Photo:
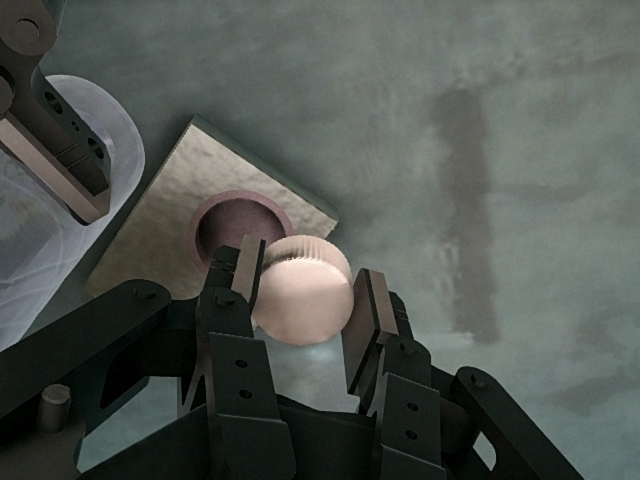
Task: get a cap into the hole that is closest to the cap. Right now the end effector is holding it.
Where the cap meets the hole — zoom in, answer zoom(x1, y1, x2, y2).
zoom(60, 70, 400, 410)
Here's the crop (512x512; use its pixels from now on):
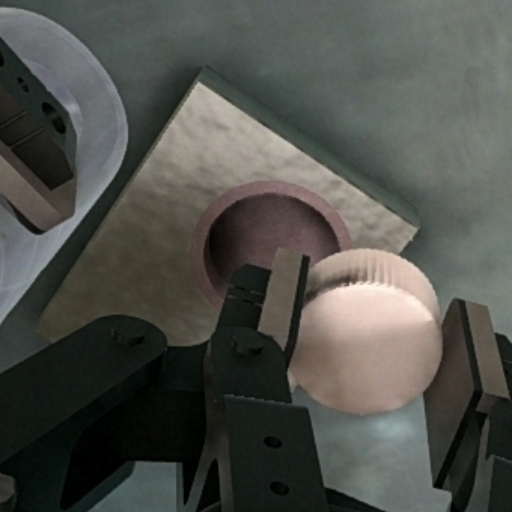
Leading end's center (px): (364, 312)
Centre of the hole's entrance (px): (272, 258)
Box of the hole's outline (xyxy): [203, 193, 340, 319]
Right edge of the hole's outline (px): (340, 266)
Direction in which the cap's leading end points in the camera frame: [-0.01, -0.46, 0.89]
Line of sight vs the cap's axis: 30.5°
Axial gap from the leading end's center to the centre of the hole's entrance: 52.7 mm
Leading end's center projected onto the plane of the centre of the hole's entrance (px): (364, 226)
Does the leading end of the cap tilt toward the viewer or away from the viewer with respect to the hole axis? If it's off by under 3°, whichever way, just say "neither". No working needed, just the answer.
Toward
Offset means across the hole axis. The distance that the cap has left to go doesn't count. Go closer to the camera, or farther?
Farther.
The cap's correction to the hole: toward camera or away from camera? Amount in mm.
Away from camera, 11.9 mm.
